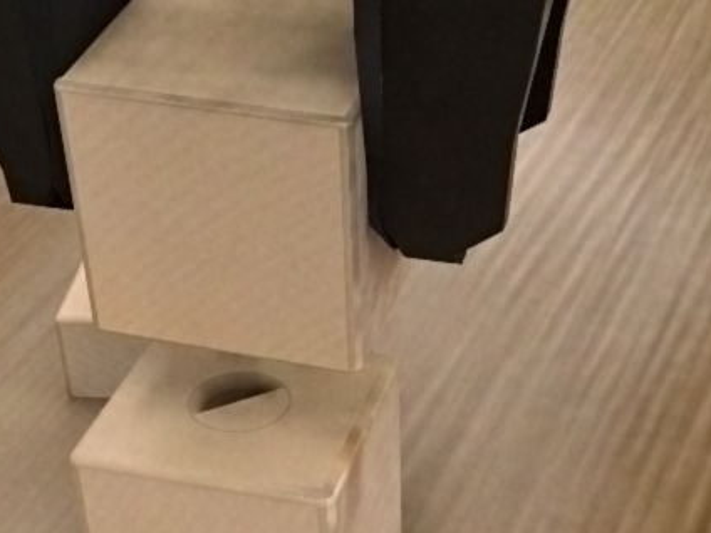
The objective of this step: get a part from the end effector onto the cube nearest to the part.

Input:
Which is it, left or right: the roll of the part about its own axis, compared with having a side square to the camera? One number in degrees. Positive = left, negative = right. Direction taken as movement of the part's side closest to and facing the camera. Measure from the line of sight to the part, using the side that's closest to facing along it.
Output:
23
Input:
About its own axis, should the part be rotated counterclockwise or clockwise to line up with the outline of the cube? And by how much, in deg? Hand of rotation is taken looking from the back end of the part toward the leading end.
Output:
counterclockwise, 1°
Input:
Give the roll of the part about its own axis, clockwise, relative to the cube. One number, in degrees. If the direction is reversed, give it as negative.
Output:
1
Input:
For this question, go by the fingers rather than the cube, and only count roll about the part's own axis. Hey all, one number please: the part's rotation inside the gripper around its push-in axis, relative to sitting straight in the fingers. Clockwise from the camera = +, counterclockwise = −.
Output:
2°
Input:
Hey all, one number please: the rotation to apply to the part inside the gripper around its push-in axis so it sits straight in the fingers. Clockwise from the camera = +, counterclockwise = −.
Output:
-2°
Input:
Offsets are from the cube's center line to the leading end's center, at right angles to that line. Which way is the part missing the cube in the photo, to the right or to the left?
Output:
It's missing it to the right.
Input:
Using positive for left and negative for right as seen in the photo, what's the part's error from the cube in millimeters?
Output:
-4.6 mm
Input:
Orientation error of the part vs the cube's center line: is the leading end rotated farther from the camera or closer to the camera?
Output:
farther
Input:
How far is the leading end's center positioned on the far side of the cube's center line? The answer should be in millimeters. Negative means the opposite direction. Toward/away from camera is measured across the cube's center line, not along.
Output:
4.0
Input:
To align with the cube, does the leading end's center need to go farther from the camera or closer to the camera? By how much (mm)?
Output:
closer, 4.0 mm
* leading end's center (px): (269, 276)
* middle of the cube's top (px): (239, 401)
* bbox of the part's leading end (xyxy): [88, 190, 438, 378]
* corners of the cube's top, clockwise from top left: (162, 317), (404, 350), (330, 499), (62, 455)
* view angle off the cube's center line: 55°
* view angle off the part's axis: 56°
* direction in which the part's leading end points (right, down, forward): [0.04, 0.75, 0.66]
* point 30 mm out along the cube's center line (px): (217, 167)
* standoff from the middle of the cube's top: 13.9 mm
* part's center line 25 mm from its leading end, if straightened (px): (254, 67)
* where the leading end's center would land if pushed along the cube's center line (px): (277, 378)
